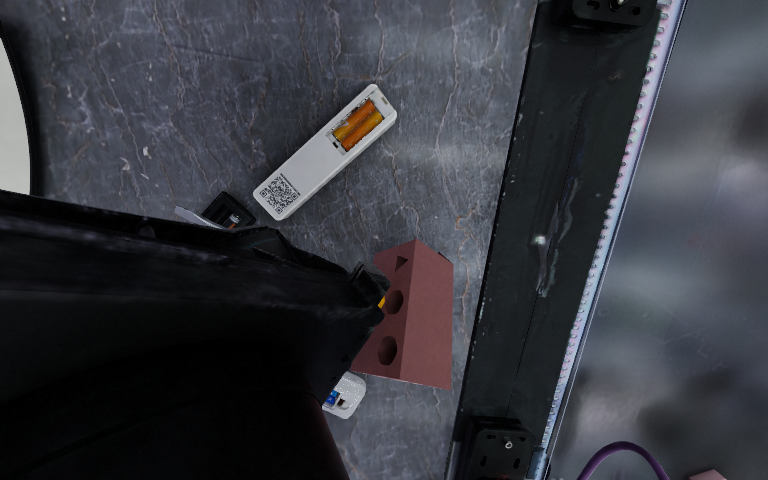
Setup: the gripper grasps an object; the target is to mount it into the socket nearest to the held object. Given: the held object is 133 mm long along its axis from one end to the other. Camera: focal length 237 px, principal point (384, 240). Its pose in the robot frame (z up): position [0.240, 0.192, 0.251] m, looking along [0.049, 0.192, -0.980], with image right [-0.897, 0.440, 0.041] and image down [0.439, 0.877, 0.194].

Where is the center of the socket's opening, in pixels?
(394, 302)
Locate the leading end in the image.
(381, 303)
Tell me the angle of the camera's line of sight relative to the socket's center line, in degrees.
49.5°
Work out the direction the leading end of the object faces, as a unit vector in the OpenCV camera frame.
[0.81, 0.47, 0.36]
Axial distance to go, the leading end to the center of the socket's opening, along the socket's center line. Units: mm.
5 mm
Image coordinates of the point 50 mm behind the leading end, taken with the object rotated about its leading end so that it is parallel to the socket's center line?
(322, 277)
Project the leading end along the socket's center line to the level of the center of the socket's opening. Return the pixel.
(386, 305)
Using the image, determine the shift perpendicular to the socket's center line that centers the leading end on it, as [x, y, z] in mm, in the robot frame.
[-6.4, -1.5, 3.8]
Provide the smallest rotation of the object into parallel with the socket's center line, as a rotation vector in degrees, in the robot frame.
[-8, -6, -3]
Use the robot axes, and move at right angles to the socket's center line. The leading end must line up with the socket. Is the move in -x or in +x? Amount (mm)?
-x, 6 mm
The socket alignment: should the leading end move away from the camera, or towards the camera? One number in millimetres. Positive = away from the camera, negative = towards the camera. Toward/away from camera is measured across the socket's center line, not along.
-6
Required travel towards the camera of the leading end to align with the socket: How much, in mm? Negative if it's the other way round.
6
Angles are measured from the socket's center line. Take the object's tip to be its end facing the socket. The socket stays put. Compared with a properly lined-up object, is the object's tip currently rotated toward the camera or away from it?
The tip is rotated 10.5° toward the camera.
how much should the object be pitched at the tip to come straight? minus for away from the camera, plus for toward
-10.5°
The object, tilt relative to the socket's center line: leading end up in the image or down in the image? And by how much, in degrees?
Down, 1.0°
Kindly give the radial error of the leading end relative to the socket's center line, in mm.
8 mm
